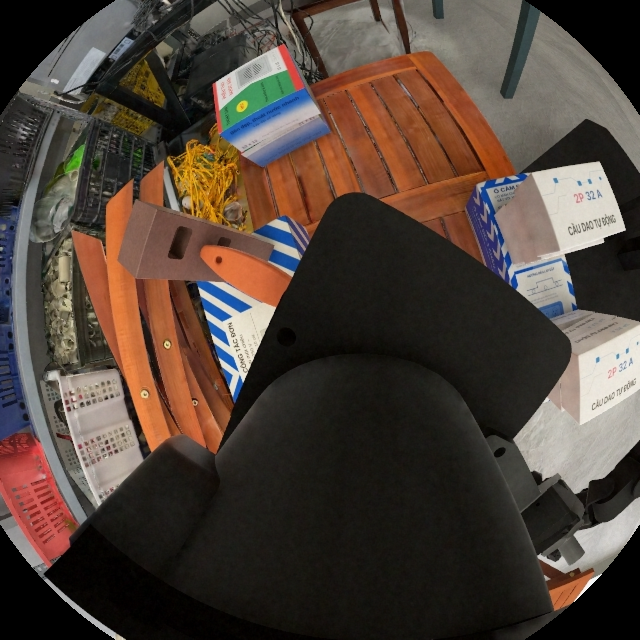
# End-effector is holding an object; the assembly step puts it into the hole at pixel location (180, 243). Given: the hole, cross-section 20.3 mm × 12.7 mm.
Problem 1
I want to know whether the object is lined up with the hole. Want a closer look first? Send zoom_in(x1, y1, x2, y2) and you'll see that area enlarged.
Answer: zoom_in(160, 170, 300, 310)
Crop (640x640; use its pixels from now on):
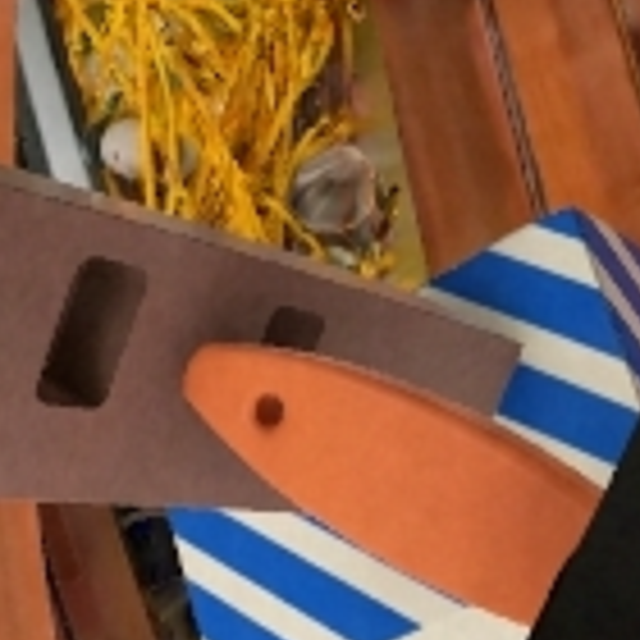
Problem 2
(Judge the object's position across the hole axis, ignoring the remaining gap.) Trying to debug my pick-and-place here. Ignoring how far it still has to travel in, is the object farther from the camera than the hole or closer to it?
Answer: Farther
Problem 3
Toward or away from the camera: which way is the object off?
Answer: Away from the camera
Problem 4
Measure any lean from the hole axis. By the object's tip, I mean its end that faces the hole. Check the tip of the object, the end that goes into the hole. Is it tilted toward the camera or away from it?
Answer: Toward the camera
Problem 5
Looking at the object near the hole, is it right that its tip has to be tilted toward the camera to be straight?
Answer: No
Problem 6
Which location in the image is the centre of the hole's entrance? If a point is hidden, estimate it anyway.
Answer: (92, 335)
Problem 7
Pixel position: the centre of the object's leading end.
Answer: (197, 365)
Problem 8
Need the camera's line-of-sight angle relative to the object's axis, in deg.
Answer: 59 degrees
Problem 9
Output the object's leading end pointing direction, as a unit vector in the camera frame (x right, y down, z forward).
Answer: [-0.88, -0.47, 0.02]
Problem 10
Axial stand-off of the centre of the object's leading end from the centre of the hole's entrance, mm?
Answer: 3 mm
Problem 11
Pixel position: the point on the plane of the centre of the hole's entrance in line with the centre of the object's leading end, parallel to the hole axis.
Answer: (186, 359)
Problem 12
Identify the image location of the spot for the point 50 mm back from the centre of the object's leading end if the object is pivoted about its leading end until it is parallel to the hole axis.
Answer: (454, 511)
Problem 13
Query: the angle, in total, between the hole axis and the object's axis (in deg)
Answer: 15 degrees
